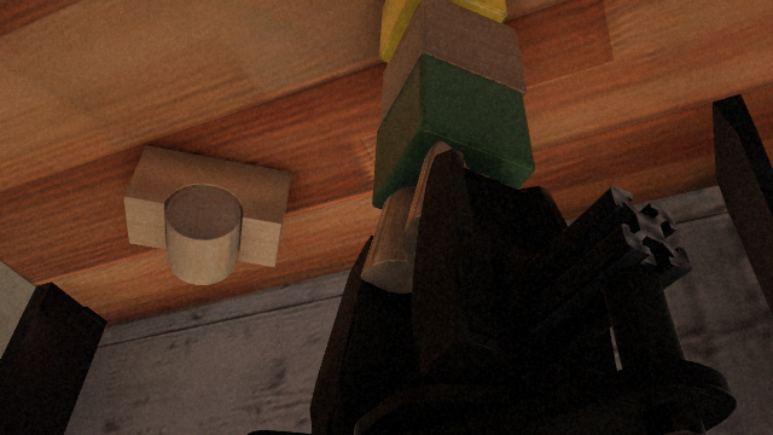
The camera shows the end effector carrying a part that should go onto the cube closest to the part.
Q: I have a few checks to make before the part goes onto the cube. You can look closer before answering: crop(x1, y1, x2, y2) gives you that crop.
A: crop(250, 0, 580, 330)
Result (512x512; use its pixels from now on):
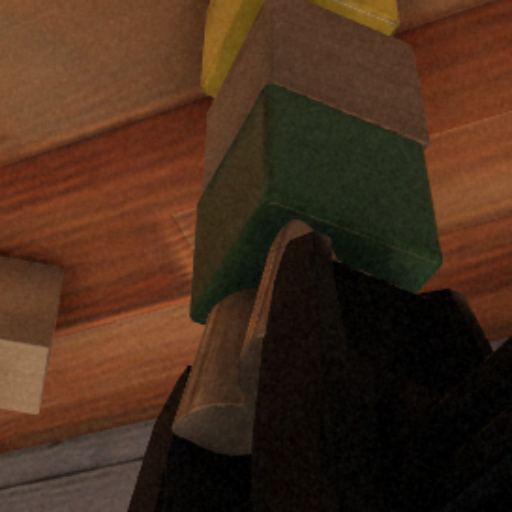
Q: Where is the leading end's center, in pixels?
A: [314, 310]
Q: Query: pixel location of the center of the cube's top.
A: [312, 294]
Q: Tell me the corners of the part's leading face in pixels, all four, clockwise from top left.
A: [293, 213], [433, 303], [332, 393], [203, 316]
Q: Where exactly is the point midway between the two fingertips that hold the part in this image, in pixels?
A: [297, 341]
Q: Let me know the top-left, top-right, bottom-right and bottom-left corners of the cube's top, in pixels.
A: [267, 195], [448, 263], [349, 376], [185, 323]
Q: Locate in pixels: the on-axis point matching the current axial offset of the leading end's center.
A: [312, 312]
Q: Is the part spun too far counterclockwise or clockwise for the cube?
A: Clockwise
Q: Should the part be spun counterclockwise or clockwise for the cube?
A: Counterclockwise
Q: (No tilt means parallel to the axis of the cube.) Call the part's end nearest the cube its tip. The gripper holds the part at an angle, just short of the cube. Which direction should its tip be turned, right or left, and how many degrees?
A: Left, 9 degrees
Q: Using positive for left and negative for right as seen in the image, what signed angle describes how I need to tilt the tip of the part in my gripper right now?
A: 9°
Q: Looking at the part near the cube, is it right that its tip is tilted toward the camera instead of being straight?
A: No
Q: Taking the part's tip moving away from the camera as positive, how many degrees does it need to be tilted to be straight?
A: -7°
